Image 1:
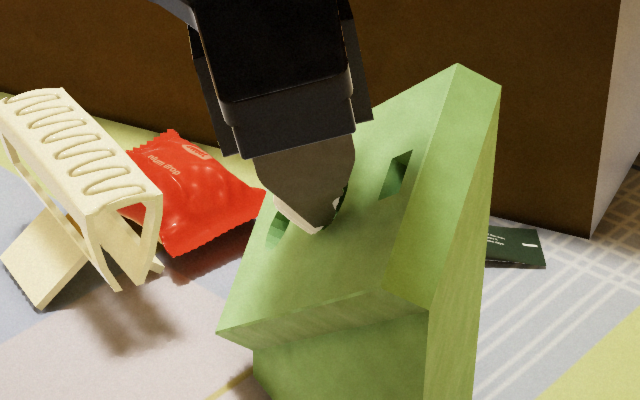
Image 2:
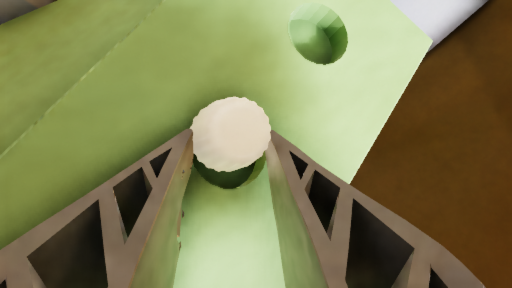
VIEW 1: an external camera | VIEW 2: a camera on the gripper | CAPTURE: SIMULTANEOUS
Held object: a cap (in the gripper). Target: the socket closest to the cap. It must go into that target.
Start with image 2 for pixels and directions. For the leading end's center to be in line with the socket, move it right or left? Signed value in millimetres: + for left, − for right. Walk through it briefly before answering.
Leading end at (224, 136), socket at (229, 149)
Gap along the axis ≈ 1.2 mm
Pushed straight in, it lands at (223, 137)
Its miss has a component of 6.9 px left
Scale that way ≈ 4.39 px/mm
Offset = 6.9 / 4.39 = 1.6 mm
So: -1.6

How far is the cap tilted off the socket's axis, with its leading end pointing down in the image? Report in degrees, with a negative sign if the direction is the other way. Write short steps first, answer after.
Leading end at (224, 136)
10 mm back along its center line: (235, 132)
If it were straight, that would be at (235, 126)
The difference has a component of 5.7 px down in the image
At about 5.07 px/mm, that's 5.7 / 5.07 = 1.1 mm
Its tail end leans asin(1.1 / 10) = 6° that way, so its leading end points up in the image
So: -6

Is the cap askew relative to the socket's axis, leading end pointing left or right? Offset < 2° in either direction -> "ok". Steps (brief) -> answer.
Leading end at (224, 136)
10 mm back along its center line: (235, 132)
If it were straight, that would be at (235, 126)
The difference has a component of 0.4 px right
At about 5.07 px/mm, that's 0.4 / 5.07 = 0.1 mm
Its tail end leans asin(0.1 / 10) = 1° that way, so its leading end points left
So: ok

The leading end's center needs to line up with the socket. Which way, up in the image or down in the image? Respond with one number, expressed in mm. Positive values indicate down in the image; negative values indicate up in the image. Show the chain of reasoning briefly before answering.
Leading end at (224, 136), socket at (229, 149)
Gap along the axis ≈ 1.2 mm
Pushed straight in, it lands at (223, 137)
Its miss has a component of 11.2 px up in the image
Scale that way ≈ 4.4 px/mm
Offset = 11.2 / 4.4 = 2.5 mm
So: +2.5
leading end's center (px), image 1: (323, 210)
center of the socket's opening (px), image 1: (332, 202)
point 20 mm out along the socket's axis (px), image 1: (269, 172)
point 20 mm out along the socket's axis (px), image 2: (257, 129)
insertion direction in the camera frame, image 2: [-0.30, 0.18, 0.94]
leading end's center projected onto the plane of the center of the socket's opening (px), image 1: (327, 211)
